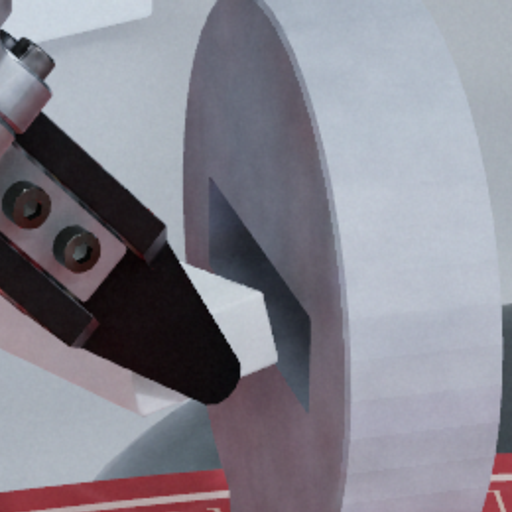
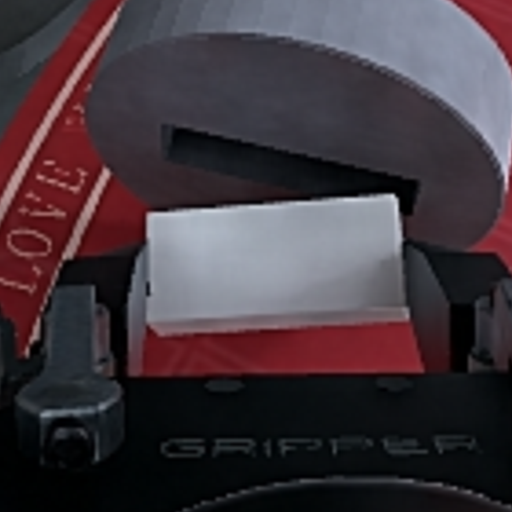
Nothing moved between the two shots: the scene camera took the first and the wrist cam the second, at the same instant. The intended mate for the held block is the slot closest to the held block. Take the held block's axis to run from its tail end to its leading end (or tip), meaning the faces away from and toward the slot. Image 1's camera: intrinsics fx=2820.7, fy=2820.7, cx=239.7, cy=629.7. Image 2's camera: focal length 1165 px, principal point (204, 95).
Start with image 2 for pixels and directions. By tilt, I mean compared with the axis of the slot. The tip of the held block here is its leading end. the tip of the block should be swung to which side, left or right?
right
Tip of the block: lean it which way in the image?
Right
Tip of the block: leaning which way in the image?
Left
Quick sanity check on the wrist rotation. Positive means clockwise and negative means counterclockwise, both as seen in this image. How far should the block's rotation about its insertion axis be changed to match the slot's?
10°
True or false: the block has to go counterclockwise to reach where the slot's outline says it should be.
False.
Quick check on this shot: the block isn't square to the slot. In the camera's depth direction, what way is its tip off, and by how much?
Toward the camera, 8°
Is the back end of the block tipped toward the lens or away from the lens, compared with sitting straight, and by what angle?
Away from the lens, 8°
